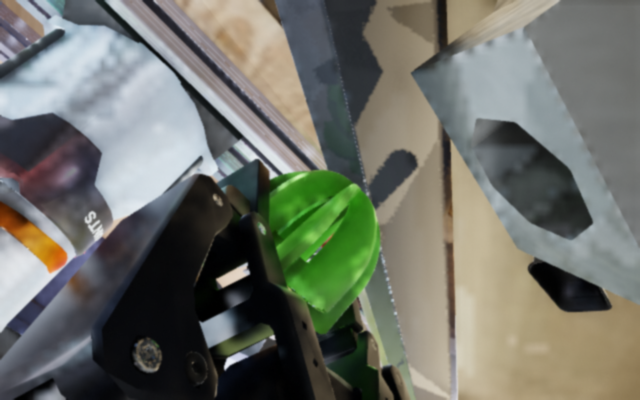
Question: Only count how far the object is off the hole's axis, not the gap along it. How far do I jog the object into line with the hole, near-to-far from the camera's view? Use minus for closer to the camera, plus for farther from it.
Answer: -3.5 mm
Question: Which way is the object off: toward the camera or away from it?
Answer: Away from the camera, 3.5 mm.
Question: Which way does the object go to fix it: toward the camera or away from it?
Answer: Toward the camera, 3.5 mm.
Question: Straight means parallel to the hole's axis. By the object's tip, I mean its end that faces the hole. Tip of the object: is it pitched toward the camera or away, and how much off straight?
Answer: Away, 11°
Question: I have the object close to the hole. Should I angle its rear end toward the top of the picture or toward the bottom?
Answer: Top
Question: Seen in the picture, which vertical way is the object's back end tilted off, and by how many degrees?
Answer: Down, 9°
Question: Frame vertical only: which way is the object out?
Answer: Toward the top
